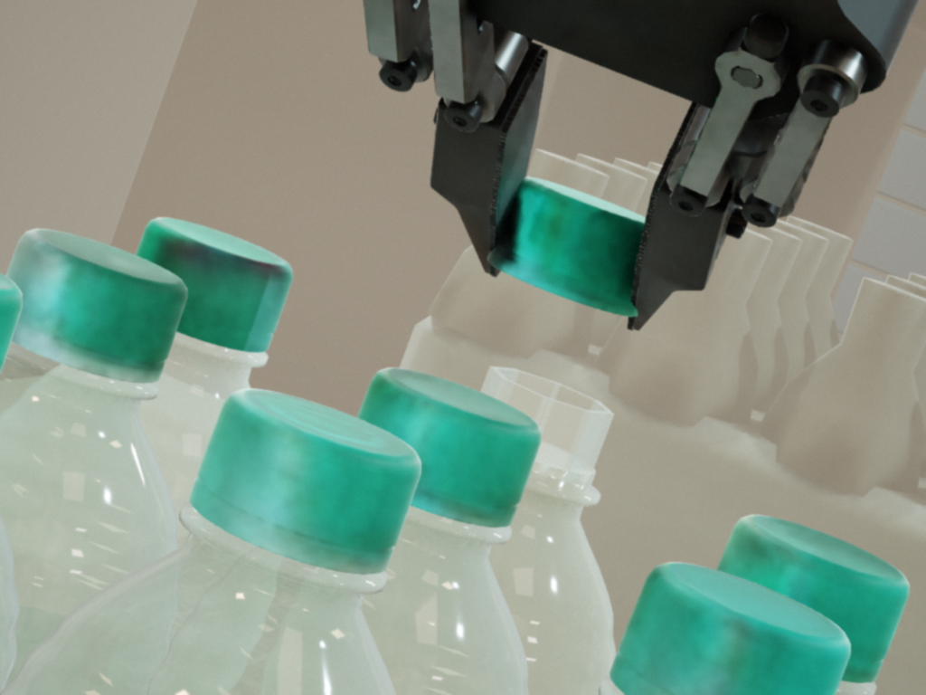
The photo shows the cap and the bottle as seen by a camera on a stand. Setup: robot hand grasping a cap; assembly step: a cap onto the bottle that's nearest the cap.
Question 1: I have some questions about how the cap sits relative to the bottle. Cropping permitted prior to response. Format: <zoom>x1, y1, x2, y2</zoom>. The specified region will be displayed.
<zoom>440, 160, 740, 460</zoom>
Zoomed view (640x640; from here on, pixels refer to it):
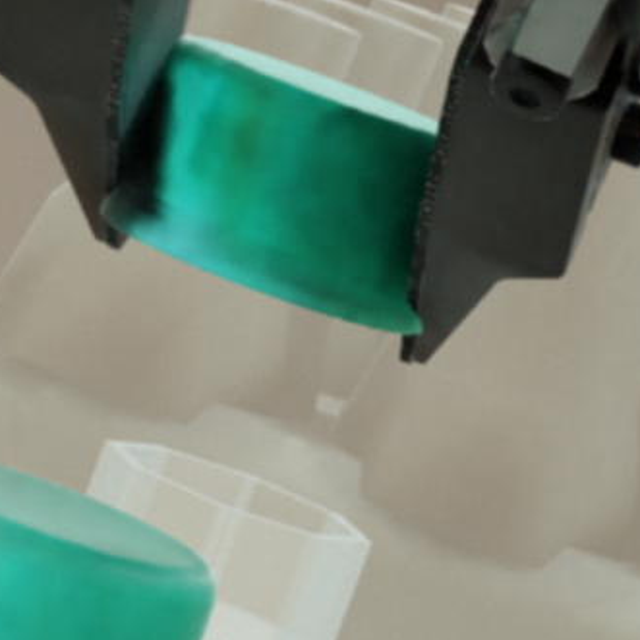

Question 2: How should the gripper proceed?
Shift the cap 5.0 mm to the right and 2.3 mm further from the camera. Then slide it straight on.
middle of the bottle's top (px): (238, 490)
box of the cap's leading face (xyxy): [99, 213, 422, 337]
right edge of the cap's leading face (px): (423, 335)
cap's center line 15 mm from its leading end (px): (319, 117)
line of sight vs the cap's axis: 84°
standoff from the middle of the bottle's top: 19.1 mm
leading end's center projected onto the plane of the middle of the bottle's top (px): (184, 474)
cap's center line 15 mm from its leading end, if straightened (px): (319, 117)
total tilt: 0°
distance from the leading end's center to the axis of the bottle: 5.5 mm
